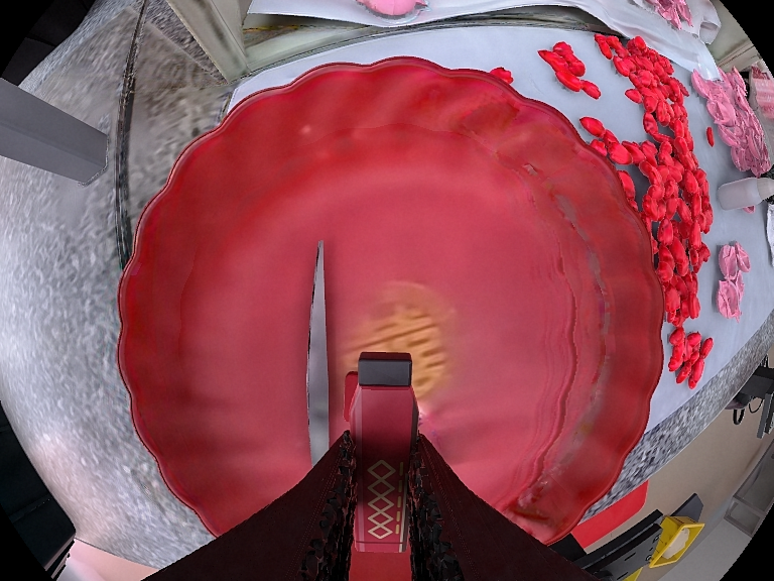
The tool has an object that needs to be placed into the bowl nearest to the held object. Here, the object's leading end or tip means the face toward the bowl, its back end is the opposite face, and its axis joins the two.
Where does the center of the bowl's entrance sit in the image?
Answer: (405, 391)
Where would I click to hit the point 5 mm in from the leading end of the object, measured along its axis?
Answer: (382, 474)
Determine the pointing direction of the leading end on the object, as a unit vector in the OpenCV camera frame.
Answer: [0.00, -0.10, 1.00]
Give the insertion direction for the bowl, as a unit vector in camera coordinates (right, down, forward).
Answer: [-0.02, -0.02, 1.00]
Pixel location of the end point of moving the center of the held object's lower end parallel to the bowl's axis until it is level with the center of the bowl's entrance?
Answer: (382, 441)
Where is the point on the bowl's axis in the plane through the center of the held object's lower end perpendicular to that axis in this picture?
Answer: (408, 409)
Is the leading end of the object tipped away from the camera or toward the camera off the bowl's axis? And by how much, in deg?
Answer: Toward, 4 degrees
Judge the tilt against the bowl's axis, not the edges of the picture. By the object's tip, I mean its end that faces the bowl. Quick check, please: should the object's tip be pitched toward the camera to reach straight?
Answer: No
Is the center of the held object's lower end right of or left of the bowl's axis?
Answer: Left
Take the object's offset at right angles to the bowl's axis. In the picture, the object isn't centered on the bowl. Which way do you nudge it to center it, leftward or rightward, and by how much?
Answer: Rightward, 9.4 mm
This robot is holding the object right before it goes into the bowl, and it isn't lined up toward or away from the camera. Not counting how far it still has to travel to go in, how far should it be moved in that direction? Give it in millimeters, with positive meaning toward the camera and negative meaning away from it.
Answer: +18.7 mm
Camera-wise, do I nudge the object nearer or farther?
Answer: nearer
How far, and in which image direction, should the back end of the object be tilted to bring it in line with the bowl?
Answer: 2° to the right
